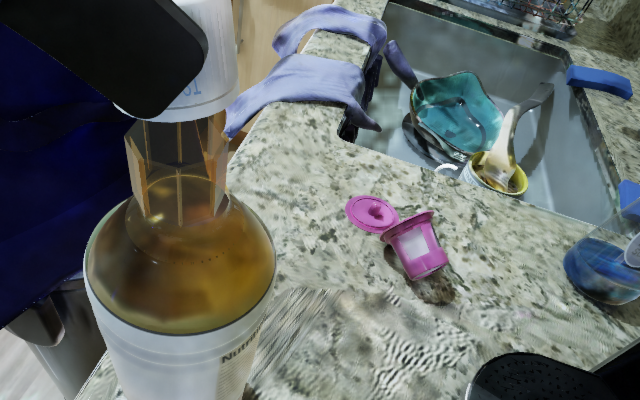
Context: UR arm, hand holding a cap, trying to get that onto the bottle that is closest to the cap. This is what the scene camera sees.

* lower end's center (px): [177, 90]
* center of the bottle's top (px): [178, 137]
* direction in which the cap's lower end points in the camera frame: [-0.04, 0.75, 0.66]
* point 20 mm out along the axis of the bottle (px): [176, 71]
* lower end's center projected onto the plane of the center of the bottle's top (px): [178, 131]
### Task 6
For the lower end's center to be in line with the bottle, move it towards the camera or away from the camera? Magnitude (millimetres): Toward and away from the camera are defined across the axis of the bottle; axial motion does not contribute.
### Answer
towards, 2.3 mm
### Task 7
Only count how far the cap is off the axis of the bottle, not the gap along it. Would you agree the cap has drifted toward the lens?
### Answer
No
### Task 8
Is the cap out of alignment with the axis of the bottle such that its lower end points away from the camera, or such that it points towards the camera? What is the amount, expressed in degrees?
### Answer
towards, 8°
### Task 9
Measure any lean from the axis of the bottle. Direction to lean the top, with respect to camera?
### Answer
Toward the camera.
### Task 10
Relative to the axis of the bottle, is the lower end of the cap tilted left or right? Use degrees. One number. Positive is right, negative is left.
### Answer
8
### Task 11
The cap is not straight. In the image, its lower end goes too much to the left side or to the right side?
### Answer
right
